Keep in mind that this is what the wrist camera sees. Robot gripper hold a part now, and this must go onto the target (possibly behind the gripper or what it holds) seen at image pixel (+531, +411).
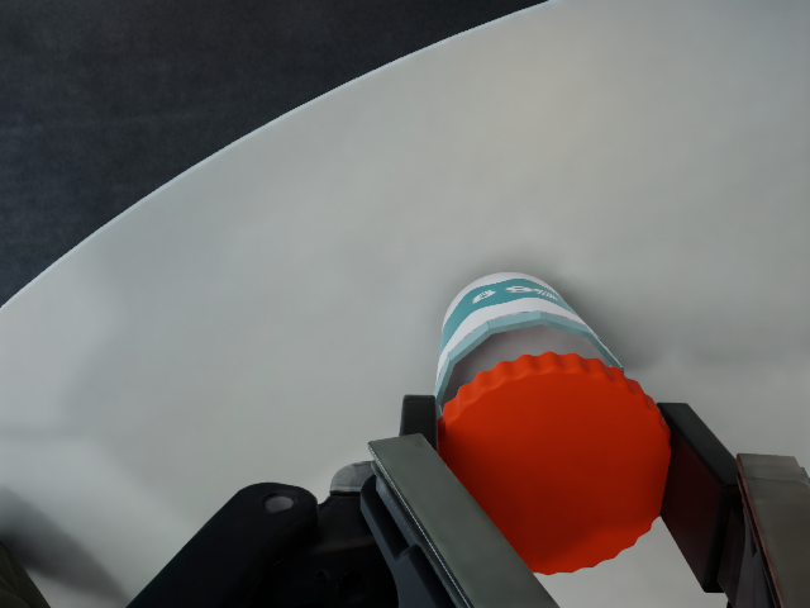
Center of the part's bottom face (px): x=545, y=457
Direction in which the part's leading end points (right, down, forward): [0.02, -0.37, 0.93]
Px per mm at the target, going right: 4.3
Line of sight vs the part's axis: 34°
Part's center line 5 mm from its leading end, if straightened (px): x=549, y=470
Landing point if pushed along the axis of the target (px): x=535, y=427
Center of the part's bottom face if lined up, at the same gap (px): x=541, y=441
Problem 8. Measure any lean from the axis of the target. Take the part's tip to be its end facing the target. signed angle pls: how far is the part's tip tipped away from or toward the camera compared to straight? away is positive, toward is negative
-3°
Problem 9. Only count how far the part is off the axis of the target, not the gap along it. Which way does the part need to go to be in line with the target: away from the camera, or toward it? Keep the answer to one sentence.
It needs to go toward the camera.
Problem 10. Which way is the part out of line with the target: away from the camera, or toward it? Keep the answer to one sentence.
It is out of line away from the camera.
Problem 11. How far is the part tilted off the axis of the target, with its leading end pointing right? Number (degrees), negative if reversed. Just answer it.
1
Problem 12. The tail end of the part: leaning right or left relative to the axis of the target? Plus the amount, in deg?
1° left
